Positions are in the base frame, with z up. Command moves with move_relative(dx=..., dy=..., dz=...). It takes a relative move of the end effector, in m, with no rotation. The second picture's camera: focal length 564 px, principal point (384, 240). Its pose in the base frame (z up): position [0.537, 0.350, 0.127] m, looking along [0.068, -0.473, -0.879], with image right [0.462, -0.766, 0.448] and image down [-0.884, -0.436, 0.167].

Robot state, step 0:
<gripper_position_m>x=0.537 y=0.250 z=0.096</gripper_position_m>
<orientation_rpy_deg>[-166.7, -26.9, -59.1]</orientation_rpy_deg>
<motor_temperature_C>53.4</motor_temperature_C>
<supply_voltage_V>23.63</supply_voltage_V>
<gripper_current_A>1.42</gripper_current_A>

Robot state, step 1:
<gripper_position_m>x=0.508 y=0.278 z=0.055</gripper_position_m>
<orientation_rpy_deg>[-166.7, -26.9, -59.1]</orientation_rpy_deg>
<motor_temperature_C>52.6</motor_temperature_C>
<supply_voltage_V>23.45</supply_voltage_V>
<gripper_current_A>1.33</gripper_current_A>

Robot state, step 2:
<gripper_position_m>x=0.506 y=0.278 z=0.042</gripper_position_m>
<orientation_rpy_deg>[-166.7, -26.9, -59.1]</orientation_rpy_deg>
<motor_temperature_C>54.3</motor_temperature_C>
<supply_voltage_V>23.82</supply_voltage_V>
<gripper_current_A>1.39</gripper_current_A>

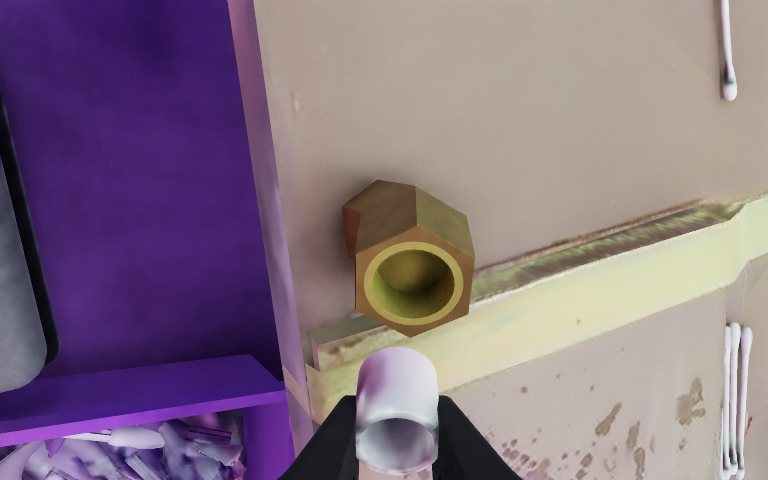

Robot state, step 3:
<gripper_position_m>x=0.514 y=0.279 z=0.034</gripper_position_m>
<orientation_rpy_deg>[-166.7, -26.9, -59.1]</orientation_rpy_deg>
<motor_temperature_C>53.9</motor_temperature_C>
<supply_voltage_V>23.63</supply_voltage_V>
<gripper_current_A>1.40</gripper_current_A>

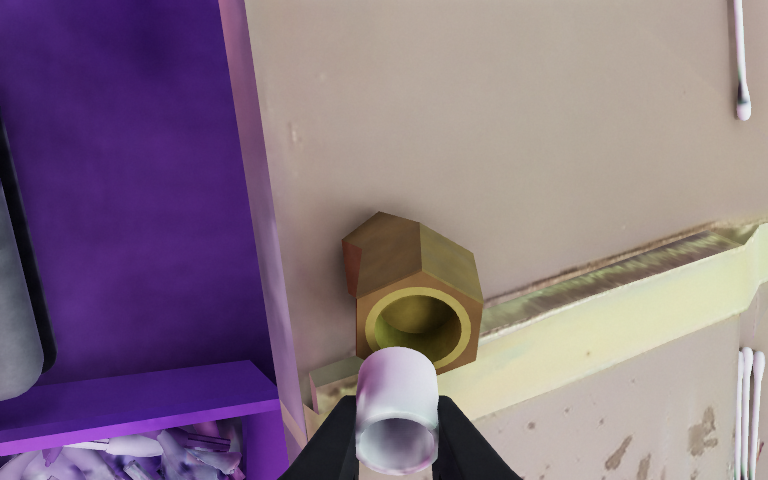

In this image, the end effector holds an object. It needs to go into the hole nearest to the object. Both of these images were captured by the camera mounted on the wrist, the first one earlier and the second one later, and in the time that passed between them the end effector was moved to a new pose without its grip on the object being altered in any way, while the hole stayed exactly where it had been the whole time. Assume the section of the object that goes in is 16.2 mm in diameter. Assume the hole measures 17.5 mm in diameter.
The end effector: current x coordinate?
0.514
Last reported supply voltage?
23.63 V
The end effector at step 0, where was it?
x=0.537 y=0.250 z=0.096
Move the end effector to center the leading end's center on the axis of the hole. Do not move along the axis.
move_relative(dx=0.008, dy=0.002, dz=0.004)
